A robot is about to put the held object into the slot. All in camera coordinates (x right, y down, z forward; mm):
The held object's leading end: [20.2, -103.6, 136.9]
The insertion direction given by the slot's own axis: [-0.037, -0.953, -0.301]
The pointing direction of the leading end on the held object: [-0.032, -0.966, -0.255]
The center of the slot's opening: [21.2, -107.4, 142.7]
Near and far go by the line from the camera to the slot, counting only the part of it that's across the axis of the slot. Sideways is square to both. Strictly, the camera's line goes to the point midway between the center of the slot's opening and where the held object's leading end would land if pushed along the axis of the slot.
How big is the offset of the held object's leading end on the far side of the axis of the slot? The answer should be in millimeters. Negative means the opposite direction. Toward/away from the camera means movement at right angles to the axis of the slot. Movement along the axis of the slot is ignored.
-7
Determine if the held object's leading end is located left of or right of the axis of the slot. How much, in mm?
0 mm
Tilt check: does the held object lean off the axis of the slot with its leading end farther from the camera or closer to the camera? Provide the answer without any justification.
farther
